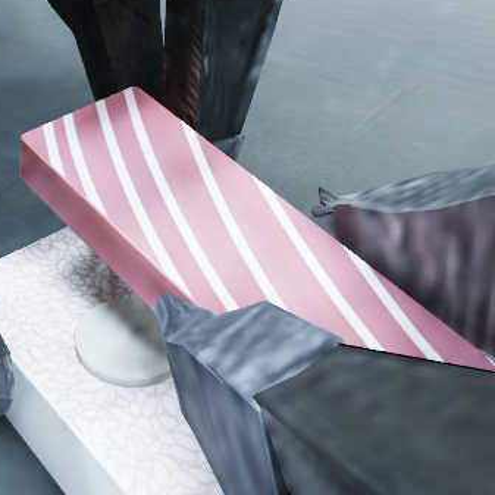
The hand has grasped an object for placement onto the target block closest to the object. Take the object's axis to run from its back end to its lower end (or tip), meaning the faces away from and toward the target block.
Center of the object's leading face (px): (230, 292)
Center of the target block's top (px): (130, 335)
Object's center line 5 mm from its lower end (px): (239, 272)
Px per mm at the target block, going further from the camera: 4.3
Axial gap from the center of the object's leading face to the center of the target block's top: 13.2 mm
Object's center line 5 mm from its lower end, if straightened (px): (234, 266)
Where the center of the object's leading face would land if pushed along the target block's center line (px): (221, 352)

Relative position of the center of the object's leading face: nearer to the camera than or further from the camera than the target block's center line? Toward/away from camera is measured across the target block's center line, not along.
Nearer

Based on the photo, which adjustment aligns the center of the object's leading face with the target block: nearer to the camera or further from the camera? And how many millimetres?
1.2 mm further

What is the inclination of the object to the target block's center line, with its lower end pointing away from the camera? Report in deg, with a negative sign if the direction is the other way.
11

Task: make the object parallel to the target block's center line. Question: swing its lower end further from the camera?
No

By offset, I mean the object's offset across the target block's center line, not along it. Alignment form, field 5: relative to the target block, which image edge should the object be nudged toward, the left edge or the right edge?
Left edge

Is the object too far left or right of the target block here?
right

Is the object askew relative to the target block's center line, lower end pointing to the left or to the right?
Left

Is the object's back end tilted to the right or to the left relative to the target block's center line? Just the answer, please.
Right
